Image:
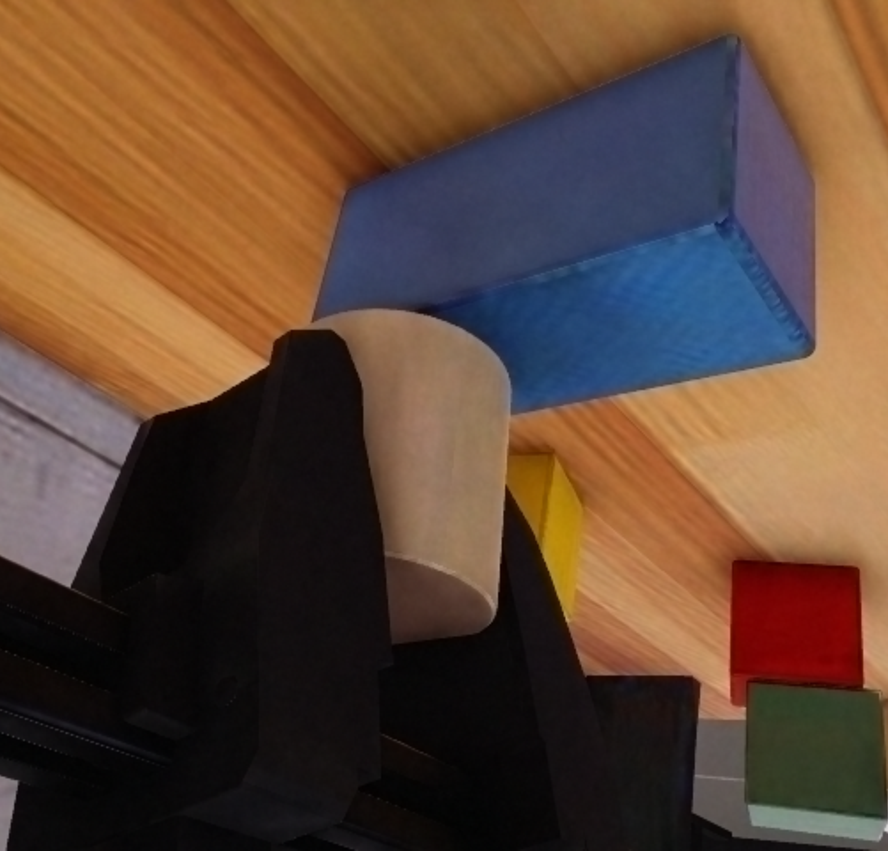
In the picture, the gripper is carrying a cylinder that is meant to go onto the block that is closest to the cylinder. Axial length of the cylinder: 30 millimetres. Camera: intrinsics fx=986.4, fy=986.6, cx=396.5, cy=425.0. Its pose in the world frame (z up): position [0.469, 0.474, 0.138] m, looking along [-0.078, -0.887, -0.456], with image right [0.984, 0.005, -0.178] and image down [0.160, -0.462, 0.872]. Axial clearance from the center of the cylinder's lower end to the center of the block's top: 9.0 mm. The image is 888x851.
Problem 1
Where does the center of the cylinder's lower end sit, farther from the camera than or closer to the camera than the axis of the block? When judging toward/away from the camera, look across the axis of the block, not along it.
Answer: Closer
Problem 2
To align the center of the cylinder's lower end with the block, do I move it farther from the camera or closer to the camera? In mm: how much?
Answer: Farther, 2.3 mm
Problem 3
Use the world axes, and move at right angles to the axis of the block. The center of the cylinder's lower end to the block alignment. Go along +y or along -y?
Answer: -y
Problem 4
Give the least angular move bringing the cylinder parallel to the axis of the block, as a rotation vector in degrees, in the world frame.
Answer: [4, -4, 0]
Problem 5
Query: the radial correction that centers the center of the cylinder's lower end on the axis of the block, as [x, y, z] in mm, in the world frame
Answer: [17.7, -2.6, 0.0]
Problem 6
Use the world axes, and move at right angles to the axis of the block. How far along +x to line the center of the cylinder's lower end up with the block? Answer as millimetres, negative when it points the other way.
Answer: +17.7
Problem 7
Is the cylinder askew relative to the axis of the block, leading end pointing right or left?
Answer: Left
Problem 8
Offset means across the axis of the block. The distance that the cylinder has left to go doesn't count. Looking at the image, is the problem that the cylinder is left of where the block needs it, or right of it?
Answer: It's left of it.
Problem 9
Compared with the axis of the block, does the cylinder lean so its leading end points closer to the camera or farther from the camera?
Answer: Farther
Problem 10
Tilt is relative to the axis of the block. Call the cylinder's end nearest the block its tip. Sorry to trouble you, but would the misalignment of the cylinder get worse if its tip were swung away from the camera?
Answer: Yes
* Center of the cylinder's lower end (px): (394, 379)
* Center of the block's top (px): (541, 352)
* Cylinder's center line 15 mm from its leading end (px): (380, 484)
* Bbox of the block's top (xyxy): [300, 219, 820, 438]
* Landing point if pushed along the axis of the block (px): (407, 320)
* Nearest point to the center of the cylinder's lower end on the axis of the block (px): (533, 412)
